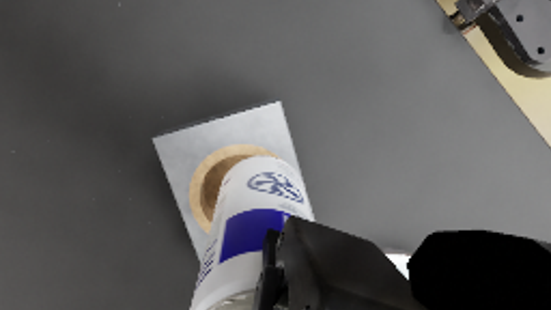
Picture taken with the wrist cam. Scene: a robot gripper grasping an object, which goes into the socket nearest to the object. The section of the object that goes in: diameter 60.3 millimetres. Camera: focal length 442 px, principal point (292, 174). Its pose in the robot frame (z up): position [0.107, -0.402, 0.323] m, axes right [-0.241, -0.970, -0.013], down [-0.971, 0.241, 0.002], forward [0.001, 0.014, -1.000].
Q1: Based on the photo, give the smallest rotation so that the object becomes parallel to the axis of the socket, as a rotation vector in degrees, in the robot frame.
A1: [0, 1, 0]

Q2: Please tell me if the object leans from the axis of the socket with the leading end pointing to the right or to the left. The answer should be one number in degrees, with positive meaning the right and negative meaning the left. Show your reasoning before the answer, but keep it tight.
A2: Leading end at (262, 193)
50 mm back along its center line: (262, 223)
If it were straight, that would be at (262, 221)
The difference has a component of 0.8 px to the right
At about 1.63 px/mm, that's 0.8 / 1.63 = 0.5 mm
Its rear end leans asin(0.5 / 50) = 1° that way, so its leading end points to the left
So: -1

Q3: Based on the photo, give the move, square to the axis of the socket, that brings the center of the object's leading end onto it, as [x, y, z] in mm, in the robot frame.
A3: [-0.3, 14.0, -0.1]

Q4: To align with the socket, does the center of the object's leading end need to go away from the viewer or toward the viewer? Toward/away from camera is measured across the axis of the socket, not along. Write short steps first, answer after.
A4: Leading end at (262, 193), socket at (244, 197)
Gap along the axis ≈ 3.5 mm
Pushed straight in, it lands at (262, 192)
Its miss has a component of 6.2 px toward the viewer
Scale that way ≈ 1.29 px/mm
Offset = 6.2 / 1.29 = 4.8 mm
So: Away

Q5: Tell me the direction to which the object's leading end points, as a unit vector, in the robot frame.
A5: [0.33, 0.00, -0.95]

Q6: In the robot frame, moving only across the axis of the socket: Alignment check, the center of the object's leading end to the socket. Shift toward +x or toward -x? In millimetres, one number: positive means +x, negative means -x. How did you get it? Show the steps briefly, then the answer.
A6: Move to the right ≈ -13.1 mm, along [-0.31, -0.95, -0.10]
Move away from the viewer ≈ 4.8 mm, along [-0.90, 0.32, -0.29]
x: -13.1 × -0.31 + 4.8 × -0.9 = -0.3 mm
So: -0.3
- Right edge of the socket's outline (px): (288, 200)
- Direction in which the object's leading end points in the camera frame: [-0.07, -0.32, 0.95]
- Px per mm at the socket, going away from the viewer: 1.3
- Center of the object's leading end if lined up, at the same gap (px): (243, 199)
